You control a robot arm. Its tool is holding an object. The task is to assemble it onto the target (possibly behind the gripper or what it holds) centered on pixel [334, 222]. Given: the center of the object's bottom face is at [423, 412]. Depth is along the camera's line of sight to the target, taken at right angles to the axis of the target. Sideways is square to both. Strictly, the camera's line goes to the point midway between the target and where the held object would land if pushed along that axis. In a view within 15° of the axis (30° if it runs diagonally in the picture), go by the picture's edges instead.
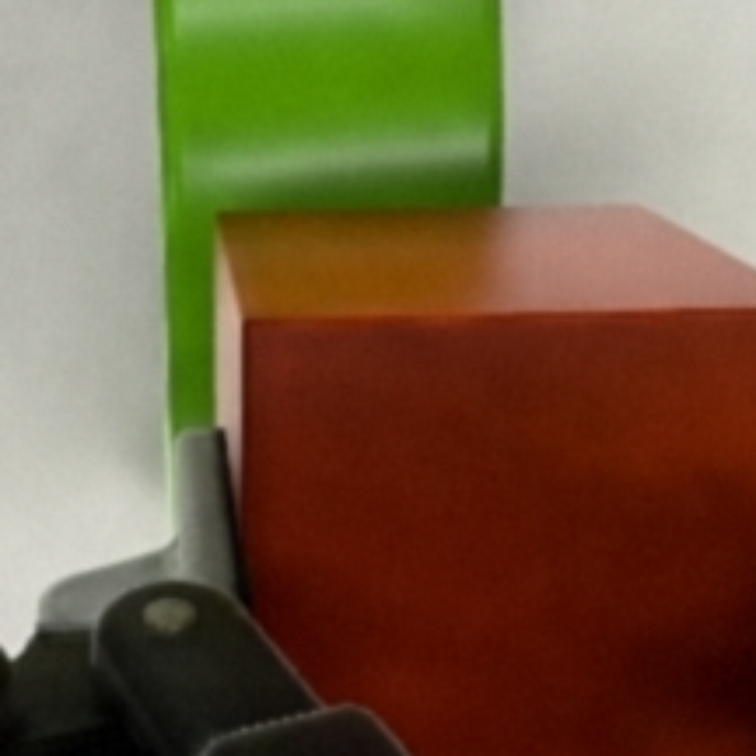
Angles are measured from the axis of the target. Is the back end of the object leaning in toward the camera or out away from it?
toward

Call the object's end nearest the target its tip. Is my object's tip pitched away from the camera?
Yes.

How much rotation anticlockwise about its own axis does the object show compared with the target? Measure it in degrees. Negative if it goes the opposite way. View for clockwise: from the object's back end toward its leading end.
-1

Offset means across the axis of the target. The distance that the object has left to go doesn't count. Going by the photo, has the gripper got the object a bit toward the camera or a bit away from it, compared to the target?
A bit away from the camera, 25 mm.

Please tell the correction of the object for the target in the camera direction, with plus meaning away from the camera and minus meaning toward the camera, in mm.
-25 mm

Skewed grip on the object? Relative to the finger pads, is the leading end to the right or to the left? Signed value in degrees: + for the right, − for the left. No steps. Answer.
0

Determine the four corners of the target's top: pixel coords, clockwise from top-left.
[159, 128], [507, 114], [500, 312], [168, 327]

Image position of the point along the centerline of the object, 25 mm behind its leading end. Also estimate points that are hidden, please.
[465, 483]

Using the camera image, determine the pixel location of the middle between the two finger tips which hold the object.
[449, 486]

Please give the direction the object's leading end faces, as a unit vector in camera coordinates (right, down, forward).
[-0.05, -0.23, 0.97]

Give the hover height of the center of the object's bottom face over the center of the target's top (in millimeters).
4 mm

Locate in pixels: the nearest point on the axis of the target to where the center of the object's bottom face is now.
[339, 233]

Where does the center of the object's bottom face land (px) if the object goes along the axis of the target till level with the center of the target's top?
[417, 397]
